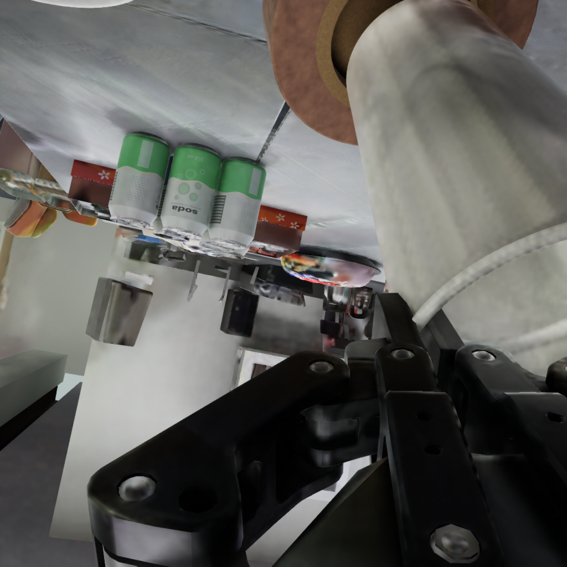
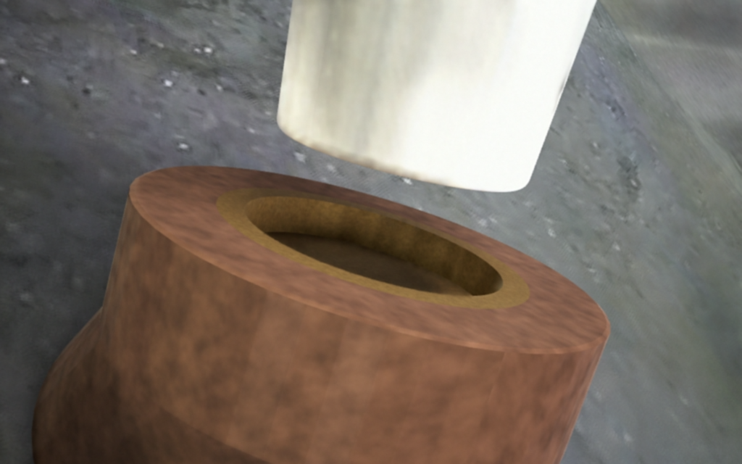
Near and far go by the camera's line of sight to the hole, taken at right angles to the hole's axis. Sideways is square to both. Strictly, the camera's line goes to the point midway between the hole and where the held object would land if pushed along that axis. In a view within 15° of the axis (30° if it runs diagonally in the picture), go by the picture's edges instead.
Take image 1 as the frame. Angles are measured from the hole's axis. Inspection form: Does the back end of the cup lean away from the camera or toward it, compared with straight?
The back end leans 3° toward the camera.
